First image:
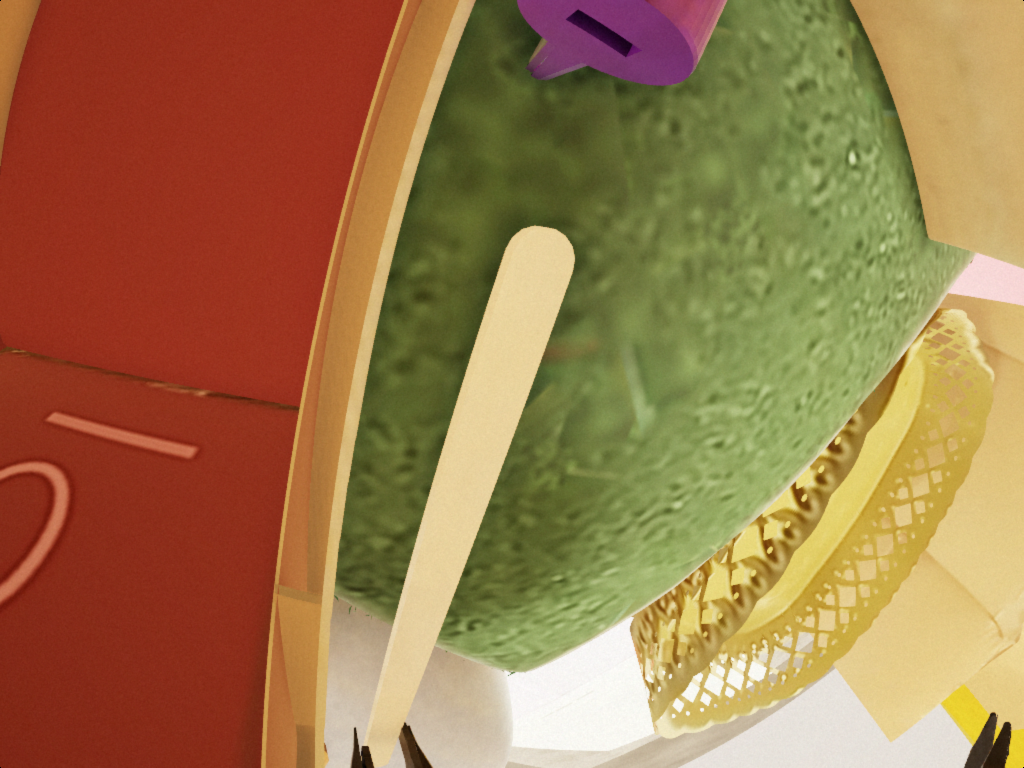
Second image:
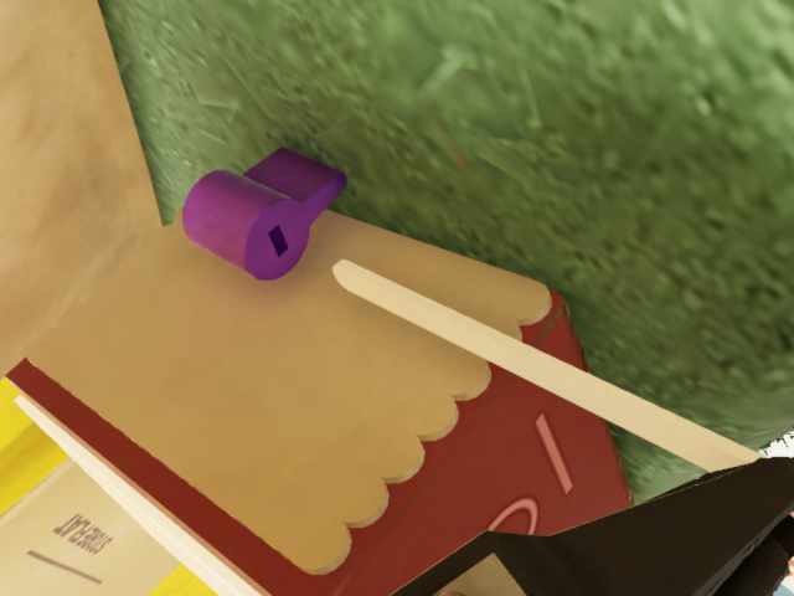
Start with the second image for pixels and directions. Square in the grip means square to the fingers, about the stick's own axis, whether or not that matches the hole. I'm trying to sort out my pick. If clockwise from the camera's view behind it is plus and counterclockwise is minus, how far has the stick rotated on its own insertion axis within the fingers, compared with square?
3°

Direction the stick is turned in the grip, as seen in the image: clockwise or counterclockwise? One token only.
clockwise

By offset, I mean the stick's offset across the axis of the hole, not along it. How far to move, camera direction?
3.6 mm away from the camera.

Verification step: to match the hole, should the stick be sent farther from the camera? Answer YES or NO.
YES

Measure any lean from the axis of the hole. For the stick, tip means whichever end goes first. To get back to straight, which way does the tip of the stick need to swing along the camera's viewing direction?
Toward the camera

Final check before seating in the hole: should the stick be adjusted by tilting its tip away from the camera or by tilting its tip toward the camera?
It should be adjusted by tilting its tip 7° toward the camera.

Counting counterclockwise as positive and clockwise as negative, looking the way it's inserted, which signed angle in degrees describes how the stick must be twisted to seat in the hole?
3°
